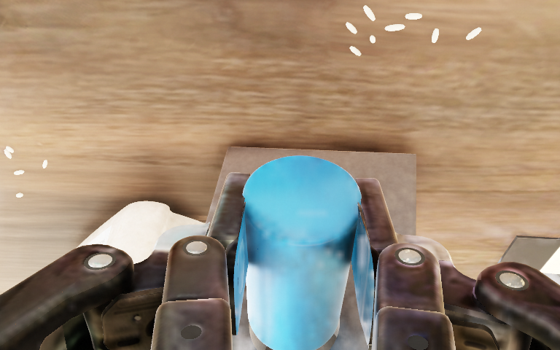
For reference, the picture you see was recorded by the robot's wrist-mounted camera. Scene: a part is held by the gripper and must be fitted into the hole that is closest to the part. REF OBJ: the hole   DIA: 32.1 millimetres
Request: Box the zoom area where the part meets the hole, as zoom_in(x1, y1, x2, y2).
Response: zoom_in(180, 110, 420, 350)
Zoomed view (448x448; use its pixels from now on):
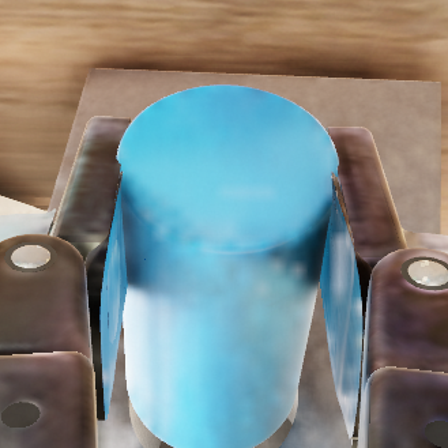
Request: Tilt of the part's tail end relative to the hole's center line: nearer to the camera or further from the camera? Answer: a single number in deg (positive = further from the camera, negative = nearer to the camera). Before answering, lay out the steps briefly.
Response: Leading end at (212, 377)
50 mm back along its center line: (226, 201)
If it were straight, that would be at (175, 225)
The difference has a component of 13.4 px further from the camera
At about 5.88 px/mm, that's 13.4 / 5.88 = 2.3 mm
Its tail end leans asin(2.3 / 50) = 3° that way, so its leading end points nearer to the camera
So: 3
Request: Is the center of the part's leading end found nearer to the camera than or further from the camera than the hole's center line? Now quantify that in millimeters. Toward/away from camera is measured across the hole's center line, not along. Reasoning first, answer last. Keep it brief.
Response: Leading end at (212, 377), hole at (213, 395)
Gap along the axis ≈ 12.1 mm
Pushed straight in, it lands at (218, 404)
Its miss has a component of 10.5 px nearer to the camera
Scale that way ≈ 5.02 px/mm
Offset = 10.5 / 5.02 = 2.1 mm
So: nearer, 2.1 mm
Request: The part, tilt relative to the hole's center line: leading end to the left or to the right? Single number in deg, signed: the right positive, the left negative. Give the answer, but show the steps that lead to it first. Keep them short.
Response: Leading end at (212, 377)
50 mm back along its center line: (226, 201)
If it were straight, that would be at (175, 225)
The difference has a component of 55.8 px to the right
At about 7.07 px/mm, that's 55.8 / 7.07 = 7.9 mm
Its tail end leans asin(7.9 / 50) = 9° that way, so its leading end points to the left
So: -9
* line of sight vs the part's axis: 29°
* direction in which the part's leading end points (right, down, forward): [-0.02, 0.69, 0.73]
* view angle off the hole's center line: 24°
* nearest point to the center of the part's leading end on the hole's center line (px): (206, 367)
